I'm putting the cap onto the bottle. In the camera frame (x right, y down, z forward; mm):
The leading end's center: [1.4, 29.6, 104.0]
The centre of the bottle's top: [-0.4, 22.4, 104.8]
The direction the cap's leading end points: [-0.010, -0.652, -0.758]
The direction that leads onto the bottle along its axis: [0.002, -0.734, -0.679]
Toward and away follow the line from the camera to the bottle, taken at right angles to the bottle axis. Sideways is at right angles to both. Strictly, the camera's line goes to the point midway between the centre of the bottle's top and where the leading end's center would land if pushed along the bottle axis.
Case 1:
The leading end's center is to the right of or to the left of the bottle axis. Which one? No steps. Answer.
Right
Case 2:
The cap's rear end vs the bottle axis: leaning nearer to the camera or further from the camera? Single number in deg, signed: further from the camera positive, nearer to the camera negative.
6.5
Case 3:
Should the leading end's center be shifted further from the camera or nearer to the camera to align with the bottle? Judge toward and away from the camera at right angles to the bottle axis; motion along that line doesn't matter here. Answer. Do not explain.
Further
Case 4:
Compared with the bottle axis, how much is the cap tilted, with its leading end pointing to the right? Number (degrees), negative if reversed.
-0.6
